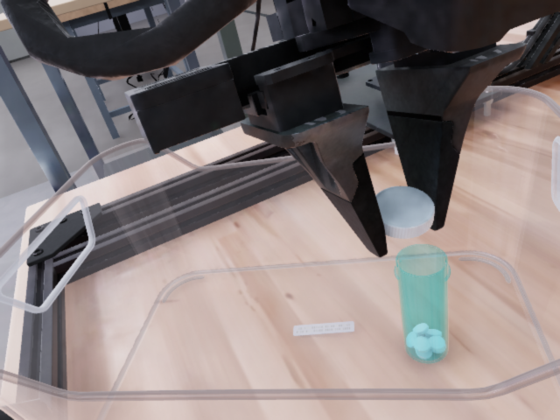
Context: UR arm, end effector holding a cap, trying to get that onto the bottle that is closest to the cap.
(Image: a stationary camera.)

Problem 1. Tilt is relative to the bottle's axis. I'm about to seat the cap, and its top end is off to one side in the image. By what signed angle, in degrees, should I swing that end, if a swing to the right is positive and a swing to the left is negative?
-7°

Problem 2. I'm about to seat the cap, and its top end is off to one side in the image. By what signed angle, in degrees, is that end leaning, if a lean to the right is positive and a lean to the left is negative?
7°

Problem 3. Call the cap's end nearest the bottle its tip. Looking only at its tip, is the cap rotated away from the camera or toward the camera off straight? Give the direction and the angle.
Away from the camera, 9°

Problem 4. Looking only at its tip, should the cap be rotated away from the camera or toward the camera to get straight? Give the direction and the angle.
Toward the camera, 9°

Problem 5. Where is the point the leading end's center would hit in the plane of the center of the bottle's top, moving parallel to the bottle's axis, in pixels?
x=404, y=258

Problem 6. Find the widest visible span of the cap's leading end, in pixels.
63

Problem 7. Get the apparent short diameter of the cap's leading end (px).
43

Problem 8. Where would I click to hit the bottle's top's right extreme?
x=448, y=258

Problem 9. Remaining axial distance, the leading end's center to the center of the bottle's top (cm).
2.35 cm

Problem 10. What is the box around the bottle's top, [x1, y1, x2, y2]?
[395, 243, 448, 276]

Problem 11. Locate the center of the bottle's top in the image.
x=421, y=259

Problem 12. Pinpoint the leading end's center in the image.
x=401, y=216

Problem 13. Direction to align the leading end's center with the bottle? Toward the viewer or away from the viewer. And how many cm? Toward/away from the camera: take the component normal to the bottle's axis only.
0.14 cm toward

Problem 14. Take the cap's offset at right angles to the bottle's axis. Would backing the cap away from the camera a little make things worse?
Yes
